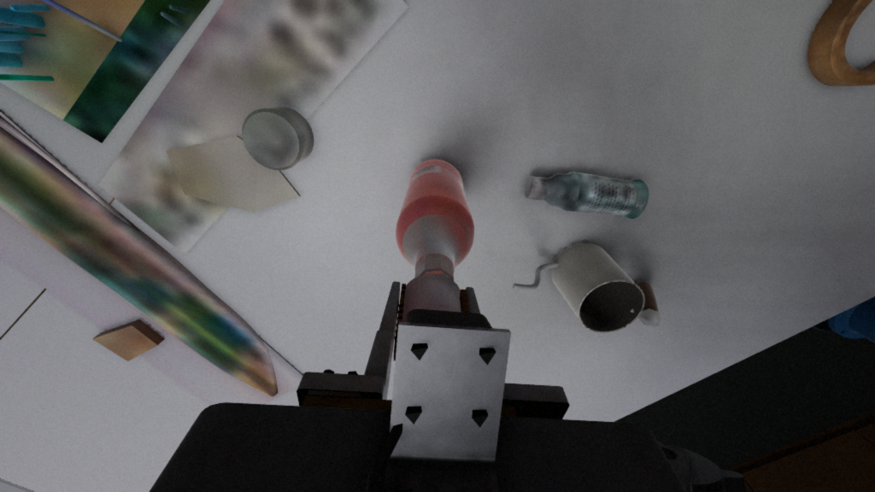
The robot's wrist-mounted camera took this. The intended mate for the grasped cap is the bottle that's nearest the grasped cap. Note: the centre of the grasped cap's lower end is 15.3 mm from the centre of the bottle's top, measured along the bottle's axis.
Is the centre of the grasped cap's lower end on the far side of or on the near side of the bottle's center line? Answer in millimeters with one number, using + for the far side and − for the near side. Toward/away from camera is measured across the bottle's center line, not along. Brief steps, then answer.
Leading end at (431, 296), bottle at (434, 285)
Gap along the axis ≈ 15.3 mm
Pushed straight on, it lands at (432, 281)
Its miss has a component of 4.1 px to the near side
Scale that way ≈ 1.44 px/mm
Offset = 4.1 / 1.44 = 2.8 mm
=> -2.8
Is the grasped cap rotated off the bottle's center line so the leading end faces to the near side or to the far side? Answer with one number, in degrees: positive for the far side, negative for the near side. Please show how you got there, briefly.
Leading end at (431, 296)
10 mm back along its center line: (431, 310)
If it were straight, that would be at (431, 308)
The difference has a component of 2.1 px to the far side
At about 1.58 px/mm, that's 2.1 / 1.58 = 1.3 mm
Its back end leans asin(1.3 / 10) = 7° that way, so its leading end points to the near side
=> -7
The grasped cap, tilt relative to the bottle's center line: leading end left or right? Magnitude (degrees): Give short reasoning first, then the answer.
Leading end at (431, 296)
10 mm back along its center line: (431, 310)
If it were straight, that would be at (431, 308)
The difference has a component of 0.0 px left
At about 1.95 px/mm, that's 0.0 / 1.95 = 0.0 mm
Its back end leans asin(0.0 / 10) = 0° that way
=> 0°
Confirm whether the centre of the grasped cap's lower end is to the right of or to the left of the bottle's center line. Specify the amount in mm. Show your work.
Leading end at (431, 296), bottle at (434, 285)
Gap along the axis ≈ 15.3 mm
Pushed straight on, it lands at (432, 281)
Its miss has a component of 2.7 px left
Scale that way ≈ 1.71 px/mm
Offset = 2.7 / 1.71 = 1.6 mm
=> 1.6 mm left
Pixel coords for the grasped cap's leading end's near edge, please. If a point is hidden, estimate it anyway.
(431, 273)
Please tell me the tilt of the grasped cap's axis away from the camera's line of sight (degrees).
43
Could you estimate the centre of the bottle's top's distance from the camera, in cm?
18.7 cm
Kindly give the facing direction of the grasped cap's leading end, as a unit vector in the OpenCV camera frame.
[-0.01, -0.56, 0.83]
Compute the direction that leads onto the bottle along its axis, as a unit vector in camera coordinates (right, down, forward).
[-0.01, -0.44, 0.90]
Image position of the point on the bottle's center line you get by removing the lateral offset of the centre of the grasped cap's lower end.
(434, 301)
